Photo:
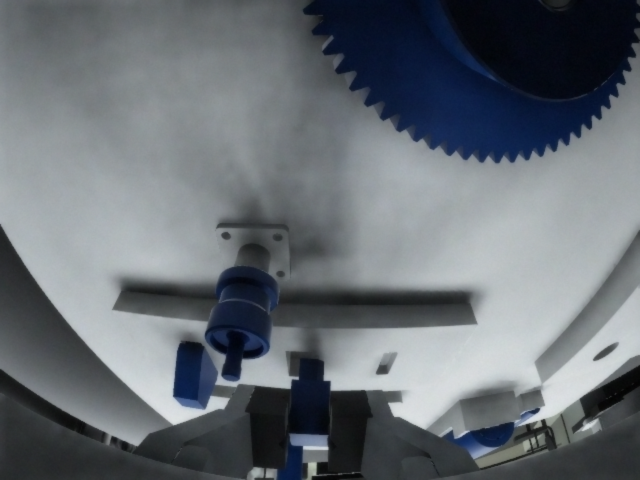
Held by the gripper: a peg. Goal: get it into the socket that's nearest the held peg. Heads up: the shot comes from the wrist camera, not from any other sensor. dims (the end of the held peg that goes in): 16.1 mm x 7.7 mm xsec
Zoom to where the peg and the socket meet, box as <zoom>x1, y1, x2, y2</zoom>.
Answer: <zoom>230, 310, 370, 450</zoom>
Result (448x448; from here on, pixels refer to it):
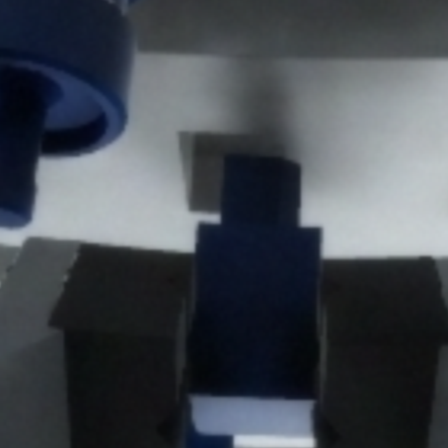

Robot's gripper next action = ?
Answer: Move the peg 3.2 mm to the left. Then push it straight in.

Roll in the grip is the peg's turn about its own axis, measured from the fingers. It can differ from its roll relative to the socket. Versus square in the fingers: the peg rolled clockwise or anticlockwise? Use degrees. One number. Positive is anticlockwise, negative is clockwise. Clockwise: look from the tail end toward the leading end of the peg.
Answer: 0

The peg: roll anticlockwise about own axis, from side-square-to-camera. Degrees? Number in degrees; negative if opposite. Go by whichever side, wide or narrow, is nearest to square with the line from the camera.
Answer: 1
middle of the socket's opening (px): [233, 177]
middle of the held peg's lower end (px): [263, 187]
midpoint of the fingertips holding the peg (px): [256, 312]
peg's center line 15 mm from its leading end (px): [257, 320]
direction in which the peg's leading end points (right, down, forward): [0.03, -0.67, 0.74]
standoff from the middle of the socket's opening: 1.1 mm
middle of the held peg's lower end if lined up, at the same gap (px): [232, 187]
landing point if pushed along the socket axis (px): [263, 178]
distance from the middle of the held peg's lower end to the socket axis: 3.2 mm
